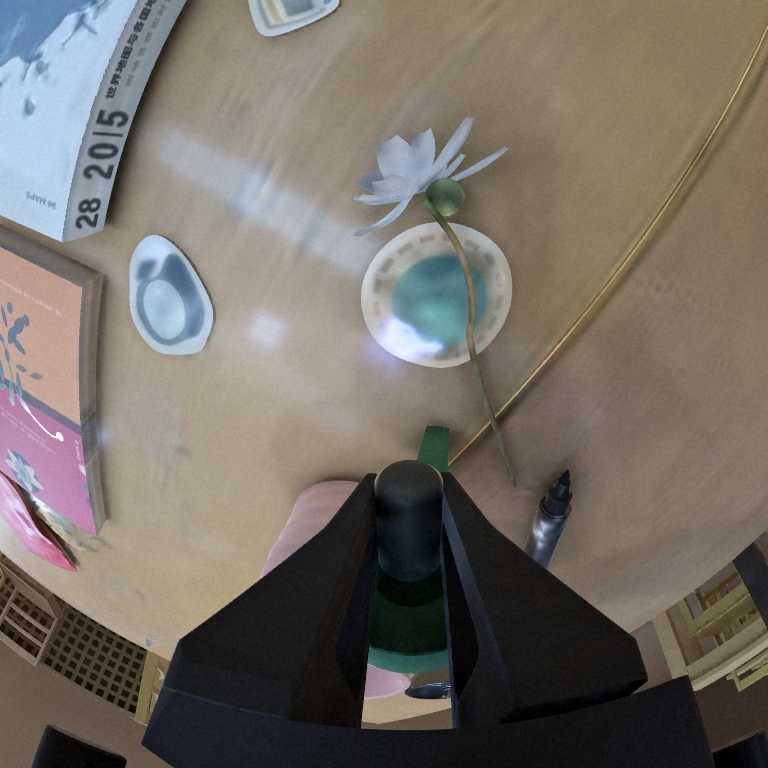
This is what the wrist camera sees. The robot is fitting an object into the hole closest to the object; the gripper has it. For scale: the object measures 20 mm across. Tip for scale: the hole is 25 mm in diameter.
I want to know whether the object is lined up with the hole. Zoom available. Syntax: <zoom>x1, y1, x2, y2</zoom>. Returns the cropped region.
<zoom>260, 400, 490, 630</zoom>
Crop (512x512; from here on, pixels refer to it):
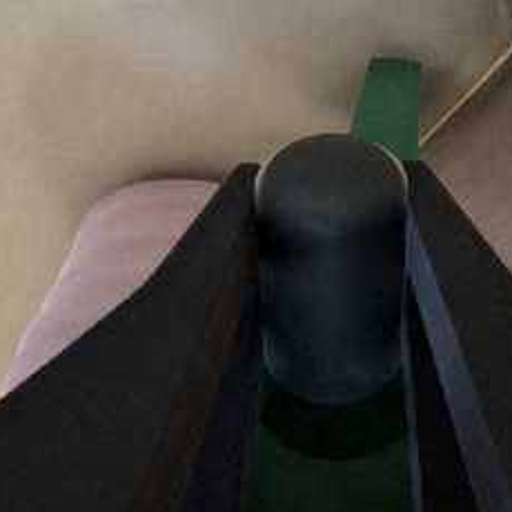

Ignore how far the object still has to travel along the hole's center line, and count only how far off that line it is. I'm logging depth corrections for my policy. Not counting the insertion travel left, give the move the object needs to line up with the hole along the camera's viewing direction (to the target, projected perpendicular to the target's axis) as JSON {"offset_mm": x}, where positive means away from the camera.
{"offset_mm": -4}

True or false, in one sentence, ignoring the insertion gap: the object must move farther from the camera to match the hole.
False, it must not move farther from the camera.

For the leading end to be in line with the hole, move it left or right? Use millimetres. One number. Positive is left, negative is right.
-1

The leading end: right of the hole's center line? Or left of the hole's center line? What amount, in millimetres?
Left, 1 mm

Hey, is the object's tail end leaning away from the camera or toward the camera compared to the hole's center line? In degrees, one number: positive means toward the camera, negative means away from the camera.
-1

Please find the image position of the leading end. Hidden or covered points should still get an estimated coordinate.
(333, 349)

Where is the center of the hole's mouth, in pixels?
(337, 385)

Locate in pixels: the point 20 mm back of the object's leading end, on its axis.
(332, 259)

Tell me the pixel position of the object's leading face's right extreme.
(403, 349)

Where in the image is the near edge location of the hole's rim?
(335, 460)

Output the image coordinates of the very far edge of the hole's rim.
(339, 318)

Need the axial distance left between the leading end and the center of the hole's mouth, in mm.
4 mm

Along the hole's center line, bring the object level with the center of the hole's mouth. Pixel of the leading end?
(332, 365)

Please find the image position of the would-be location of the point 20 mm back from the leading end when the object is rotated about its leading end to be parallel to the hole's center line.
(335, 261)

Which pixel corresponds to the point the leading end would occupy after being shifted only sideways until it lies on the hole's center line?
(338, 370)
